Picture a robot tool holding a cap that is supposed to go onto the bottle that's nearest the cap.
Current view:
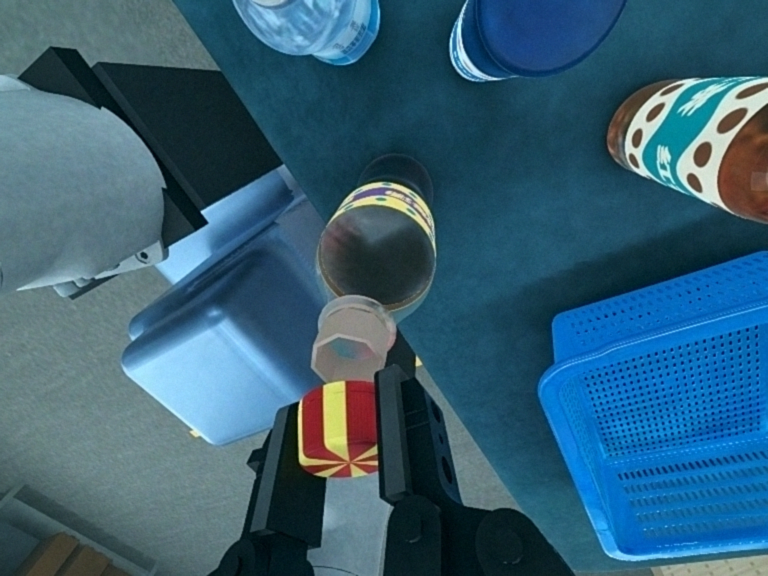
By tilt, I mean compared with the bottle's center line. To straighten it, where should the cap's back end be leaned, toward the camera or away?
It should be leaned toward the camera.

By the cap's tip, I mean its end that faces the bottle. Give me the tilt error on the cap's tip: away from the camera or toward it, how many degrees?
Toward the camera, 11°

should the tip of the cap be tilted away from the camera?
yes

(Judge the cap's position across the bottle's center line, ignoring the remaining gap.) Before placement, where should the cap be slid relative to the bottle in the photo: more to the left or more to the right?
It should be slid more to the left.

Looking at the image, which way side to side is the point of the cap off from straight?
Left

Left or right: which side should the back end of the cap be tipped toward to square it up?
Left

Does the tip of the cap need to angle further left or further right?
Further right

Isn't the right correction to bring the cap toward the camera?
Yes

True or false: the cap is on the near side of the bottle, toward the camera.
False
